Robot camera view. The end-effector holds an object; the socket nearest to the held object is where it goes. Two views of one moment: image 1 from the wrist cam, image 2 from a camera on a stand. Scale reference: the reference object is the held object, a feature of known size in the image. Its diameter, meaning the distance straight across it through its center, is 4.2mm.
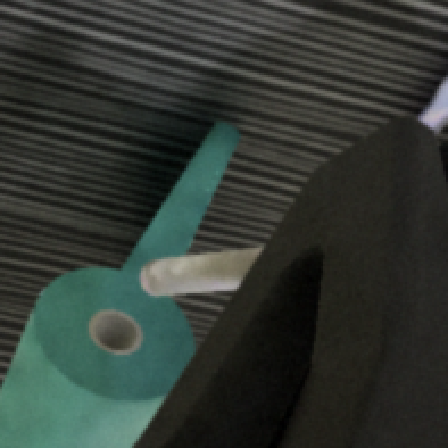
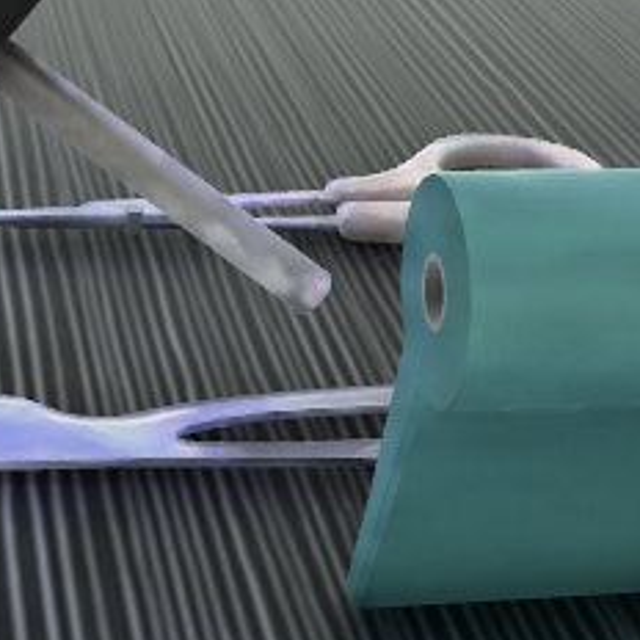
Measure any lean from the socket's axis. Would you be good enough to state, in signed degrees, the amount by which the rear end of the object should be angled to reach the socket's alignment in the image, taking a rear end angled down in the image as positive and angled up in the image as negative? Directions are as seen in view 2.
+36°

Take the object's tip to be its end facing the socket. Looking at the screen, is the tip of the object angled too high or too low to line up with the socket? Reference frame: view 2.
Too low

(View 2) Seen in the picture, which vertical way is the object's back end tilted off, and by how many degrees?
Up, 36°

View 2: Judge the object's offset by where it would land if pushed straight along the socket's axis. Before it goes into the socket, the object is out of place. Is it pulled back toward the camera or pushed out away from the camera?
Pushed out

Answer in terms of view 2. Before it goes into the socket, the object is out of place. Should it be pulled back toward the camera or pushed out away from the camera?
Pulled back

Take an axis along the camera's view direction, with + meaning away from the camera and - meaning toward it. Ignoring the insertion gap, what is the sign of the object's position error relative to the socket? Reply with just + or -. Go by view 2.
+

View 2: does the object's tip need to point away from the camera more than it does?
no
